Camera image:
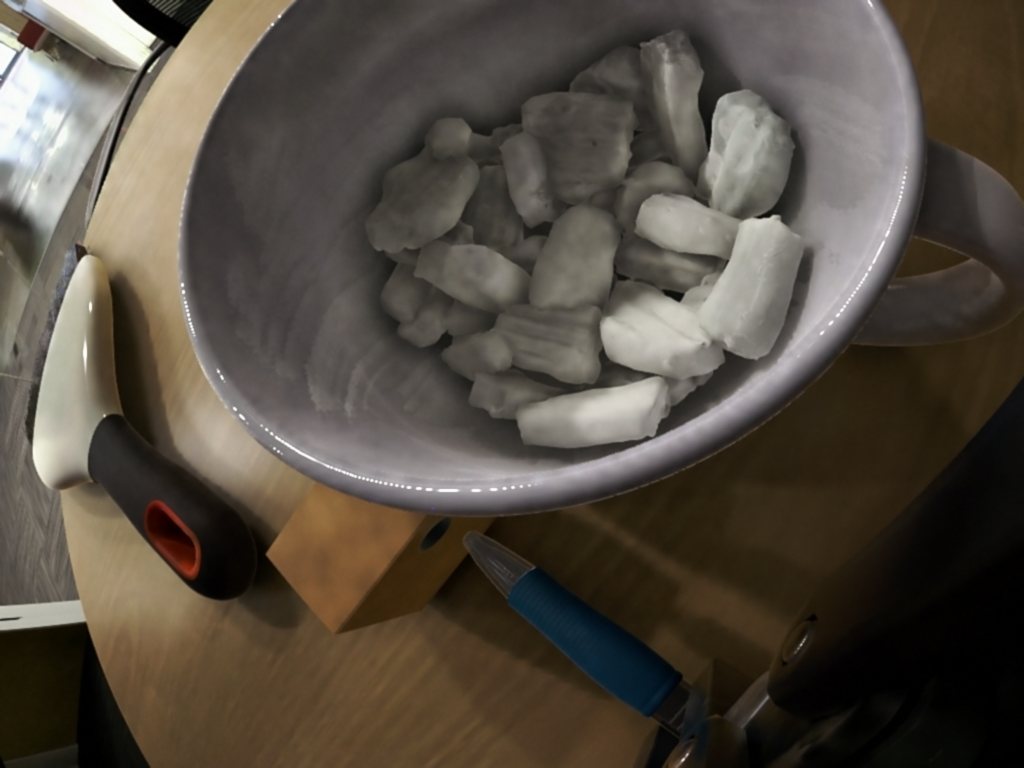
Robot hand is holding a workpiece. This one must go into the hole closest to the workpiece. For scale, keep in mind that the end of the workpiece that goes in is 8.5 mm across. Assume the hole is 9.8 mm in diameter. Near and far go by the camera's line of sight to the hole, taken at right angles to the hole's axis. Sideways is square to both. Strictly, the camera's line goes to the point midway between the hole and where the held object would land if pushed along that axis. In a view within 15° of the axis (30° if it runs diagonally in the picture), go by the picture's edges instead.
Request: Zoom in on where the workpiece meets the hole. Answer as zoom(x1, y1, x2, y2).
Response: zoom(350, 480, 560, 690)
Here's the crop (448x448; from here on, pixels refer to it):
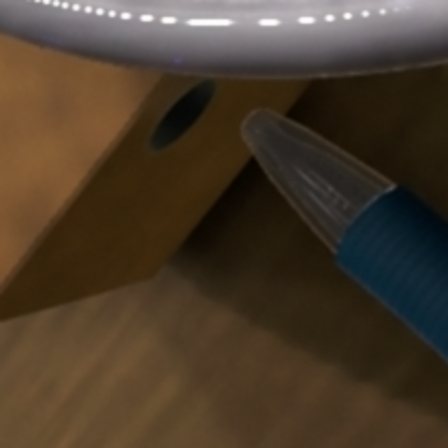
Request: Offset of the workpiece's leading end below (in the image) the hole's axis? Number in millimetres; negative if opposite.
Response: -4.4
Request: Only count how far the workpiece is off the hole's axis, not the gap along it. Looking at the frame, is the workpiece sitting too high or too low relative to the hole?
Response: Too high
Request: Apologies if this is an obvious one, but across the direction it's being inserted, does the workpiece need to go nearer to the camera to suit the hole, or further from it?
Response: nearer
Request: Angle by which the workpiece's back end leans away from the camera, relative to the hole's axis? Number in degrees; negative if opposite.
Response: -13
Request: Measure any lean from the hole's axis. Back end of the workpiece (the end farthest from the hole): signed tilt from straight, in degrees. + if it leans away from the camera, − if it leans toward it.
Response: -13°
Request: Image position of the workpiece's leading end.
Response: [253, 121]
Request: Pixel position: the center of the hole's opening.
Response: [183, 115]
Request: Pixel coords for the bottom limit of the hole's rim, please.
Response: [151, 150]
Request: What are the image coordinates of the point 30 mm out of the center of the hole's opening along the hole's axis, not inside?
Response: [409, 307]
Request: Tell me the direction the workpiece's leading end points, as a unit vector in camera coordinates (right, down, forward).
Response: [-0.70, -0.45, 0.55]
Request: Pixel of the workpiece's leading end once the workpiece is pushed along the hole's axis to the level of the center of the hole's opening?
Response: [215, 87]
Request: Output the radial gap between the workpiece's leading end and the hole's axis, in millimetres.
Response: 4.7
